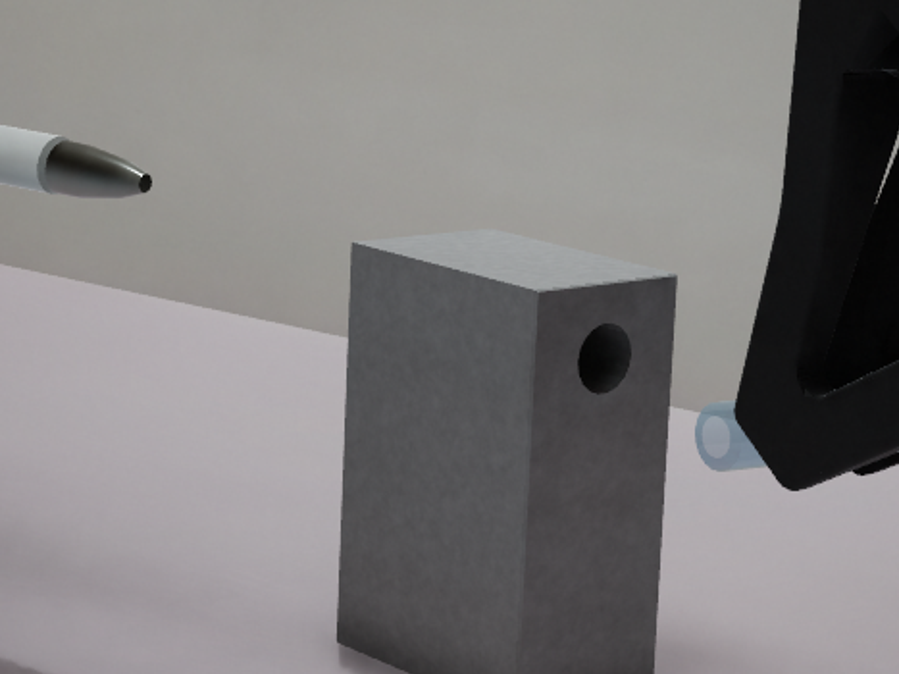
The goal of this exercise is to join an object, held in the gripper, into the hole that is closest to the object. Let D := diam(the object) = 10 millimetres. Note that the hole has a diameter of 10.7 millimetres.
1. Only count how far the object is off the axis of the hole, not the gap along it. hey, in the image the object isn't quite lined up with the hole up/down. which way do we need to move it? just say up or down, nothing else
up
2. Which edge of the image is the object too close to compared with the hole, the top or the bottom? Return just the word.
bottom
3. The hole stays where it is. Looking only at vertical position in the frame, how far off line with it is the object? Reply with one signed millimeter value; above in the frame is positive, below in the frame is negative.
-6.4 mm
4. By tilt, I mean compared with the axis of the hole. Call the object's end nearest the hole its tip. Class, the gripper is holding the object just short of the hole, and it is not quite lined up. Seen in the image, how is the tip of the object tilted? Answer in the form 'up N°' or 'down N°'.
down 17°
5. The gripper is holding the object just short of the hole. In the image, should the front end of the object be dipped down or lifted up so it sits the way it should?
up
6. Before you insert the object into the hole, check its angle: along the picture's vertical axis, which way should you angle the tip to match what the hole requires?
Up
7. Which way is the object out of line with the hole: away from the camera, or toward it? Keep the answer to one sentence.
It is out of line away from the camera.
